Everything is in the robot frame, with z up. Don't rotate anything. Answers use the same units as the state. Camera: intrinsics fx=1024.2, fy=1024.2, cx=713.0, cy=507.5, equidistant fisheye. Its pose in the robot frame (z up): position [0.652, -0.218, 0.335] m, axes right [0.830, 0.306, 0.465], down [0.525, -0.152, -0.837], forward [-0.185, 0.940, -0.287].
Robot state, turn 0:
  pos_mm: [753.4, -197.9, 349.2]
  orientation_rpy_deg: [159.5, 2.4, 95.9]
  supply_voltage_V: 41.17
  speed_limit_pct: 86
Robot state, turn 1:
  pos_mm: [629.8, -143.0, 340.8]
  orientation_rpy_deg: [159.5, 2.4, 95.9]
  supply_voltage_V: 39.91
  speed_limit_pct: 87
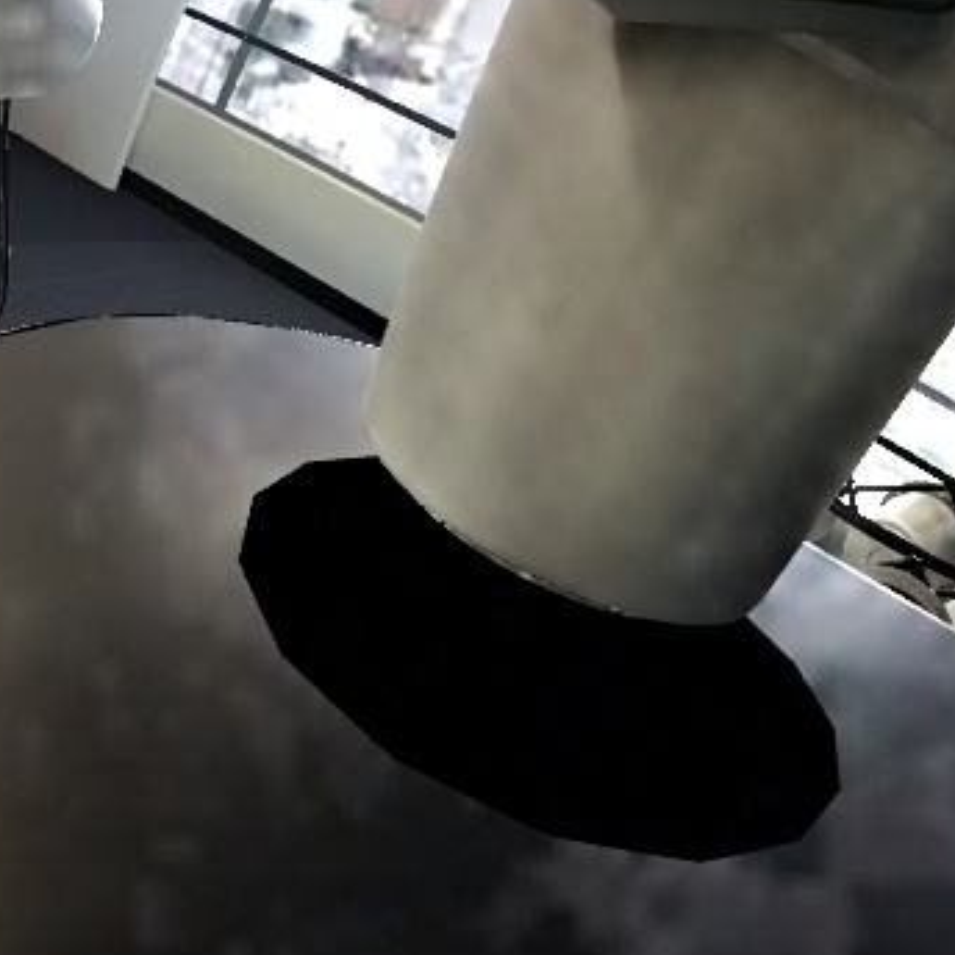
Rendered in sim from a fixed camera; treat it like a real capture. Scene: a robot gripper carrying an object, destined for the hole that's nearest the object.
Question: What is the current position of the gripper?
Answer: [629.8, -143.0, 340.8]

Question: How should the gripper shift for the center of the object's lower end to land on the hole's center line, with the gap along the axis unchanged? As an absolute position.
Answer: [633.5, -141.0, 340.8]
